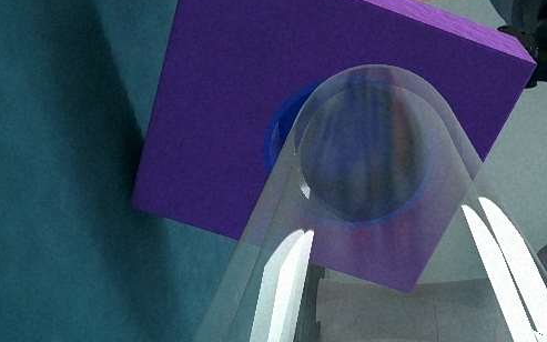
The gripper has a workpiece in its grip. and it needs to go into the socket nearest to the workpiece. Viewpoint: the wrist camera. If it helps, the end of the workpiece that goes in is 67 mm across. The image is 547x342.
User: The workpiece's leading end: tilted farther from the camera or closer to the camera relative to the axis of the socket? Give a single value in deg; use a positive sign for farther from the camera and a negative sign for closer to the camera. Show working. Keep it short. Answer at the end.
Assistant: If it were straight, the workpiece would be seen about 28° from end-on
It's seen about 18° from end-on
Its tail end leans 28 - 18 = 10° closer to the camera, so its leading end points farther from the camera
=> +10

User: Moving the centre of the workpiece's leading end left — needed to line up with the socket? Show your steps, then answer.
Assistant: Leading end at [374, 144], socket at [349, 157]
Gap along the axis ≈ 8.6 mm
Pushed straight in, it lands at [374, 134]
Its miss has a component of 25.3 px right
Scale that way ≈ 2.36 px/mm
Offset = 25.3 / 2.36 = 10.7 mm
=> yes

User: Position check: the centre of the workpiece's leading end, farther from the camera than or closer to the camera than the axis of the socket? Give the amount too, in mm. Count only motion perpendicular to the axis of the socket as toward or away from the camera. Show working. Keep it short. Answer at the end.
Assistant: Leading end at [374, 144], socket at [349, 157]
Gap along the axis ≈ 8.6 mm
Pushed straight in, it lands at [374, 134]
Its miss has a component of 22.7 px closer to the camera
Scale that way ≈ 2.07 px/mm
Offset = 22.7 / 2.07 = 11.0 mm
=> closer, 11.0 mm

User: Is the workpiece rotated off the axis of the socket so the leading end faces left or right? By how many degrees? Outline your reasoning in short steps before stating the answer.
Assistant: Leading end at [374, 144]
50 mm back along its center line: [376, 191]
If it were straight, that would be at [377, 216]
The difference has a component of 1.2 px left
At about 3.09 px/mm, that's 1.2 / 3.09 = 0.4 mm
Its tail end leans asin(0.4 / 50) = 0° that way
=> 0 deg

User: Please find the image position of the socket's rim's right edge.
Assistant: [429, 157]

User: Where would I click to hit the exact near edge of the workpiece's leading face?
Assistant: [376, 63]

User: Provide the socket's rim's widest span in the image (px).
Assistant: 159 px

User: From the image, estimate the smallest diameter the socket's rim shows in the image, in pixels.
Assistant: 138 px

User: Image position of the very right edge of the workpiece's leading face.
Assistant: [457, 145]

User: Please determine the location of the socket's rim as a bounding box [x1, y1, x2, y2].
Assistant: [270, 83, 429, 222]

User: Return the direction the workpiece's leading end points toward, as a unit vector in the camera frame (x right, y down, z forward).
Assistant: [0.05, -0.26, 0.96]

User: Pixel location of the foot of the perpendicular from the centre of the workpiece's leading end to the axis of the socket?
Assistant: [348, 167]
